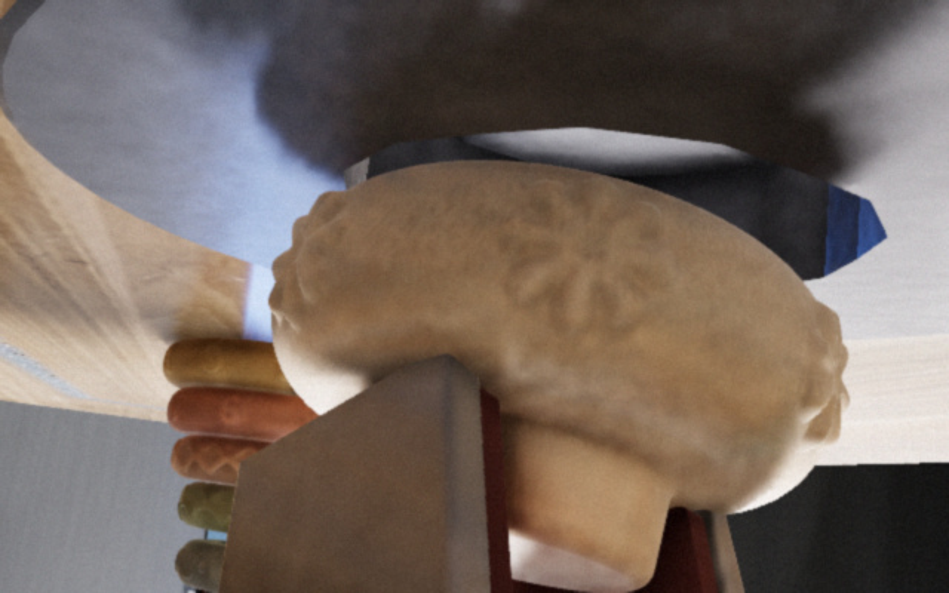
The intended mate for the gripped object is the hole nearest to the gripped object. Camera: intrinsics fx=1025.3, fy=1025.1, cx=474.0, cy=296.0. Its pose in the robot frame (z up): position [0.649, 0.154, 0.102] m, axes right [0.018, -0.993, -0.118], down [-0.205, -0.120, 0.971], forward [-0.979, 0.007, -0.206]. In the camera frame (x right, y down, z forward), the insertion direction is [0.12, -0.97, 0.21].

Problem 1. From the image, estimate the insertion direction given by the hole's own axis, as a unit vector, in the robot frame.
[0.00, 0.00, -1.00]
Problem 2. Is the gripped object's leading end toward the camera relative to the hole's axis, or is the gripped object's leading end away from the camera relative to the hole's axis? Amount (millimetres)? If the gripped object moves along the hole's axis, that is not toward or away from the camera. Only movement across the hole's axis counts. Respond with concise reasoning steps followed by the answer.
Leading end at (564, 279), hole at (602, 228)
Gap along the axis ≈ 8.6 mm
Pushed straight in, it lands at (573, 195)
Its miss has a component of 31.0 px toward the camera
Scale that way ≈ 2.87 px/mm
Offset = 31.0 / 2.87 = 10.8 mm
Answer: Toward, 10.8 mm
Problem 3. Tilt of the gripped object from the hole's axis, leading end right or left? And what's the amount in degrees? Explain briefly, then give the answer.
Leading end at (564, 279)
20 mm back along its center line: (520, 478)
If it were straight, that would be at (543, 488)
The difference has a component of 22.4 px left
At about 11.01 px/mm, that's 22.4 / 11.01 = 2.0 mm
Its back end leans asin(2.0 / 20) = 6° that way, so its leading end points right
Answer: Right, 6 degrees
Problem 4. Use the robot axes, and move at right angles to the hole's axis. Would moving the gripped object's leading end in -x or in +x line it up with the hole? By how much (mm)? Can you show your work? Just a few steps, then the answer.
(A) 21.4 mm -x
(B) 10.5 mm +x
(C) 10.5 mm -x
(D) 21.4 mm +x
Move right ≈ 3.2 mm, along [0.10, -1.00, 0.00]
Move away from the camera ≈ 10.8 mm, along [-1.00, -0.10, 0.00]
x: 3.2 × 0.1 + 10.8 × -1.0 = -10.5 mm
Answer: C
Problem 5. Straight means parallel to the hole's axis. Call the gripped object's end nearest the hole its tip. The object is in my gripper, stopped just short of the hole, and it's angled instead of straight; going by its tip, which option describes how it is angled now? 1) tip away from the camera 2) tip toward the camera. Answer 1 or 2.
1
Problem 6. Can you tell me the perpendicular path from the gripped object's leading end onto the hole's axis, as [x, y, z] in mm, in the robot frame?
[-10.4, -4.3, 0.0]
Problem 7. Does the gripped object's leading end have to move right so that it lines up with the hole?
Yes
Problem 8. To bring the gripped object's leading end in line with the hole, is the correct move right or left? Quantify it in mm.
Right, 3.2 mm
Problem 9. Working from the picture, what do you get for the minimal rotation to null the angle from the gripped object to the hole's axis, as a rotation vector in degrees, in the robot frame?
[7, -11, 0]
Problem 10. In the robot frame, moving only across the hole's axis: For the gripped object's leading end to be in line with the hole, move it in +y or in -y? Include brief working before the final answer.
Move right ≈ 3.2 mm, along [0.10, -1.00, 0.00]
Move away from the camera ≈ 10.8 mm, along [-1.00, -0.10, 0.00]
y: 3.2 × -1.0 + 10.8 × -0.1 = -4.3 mm
Answer: -y
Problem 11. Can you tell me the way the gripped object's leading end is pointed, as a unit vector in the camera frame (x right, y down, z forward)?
[0.23, -0.90, 0.38]
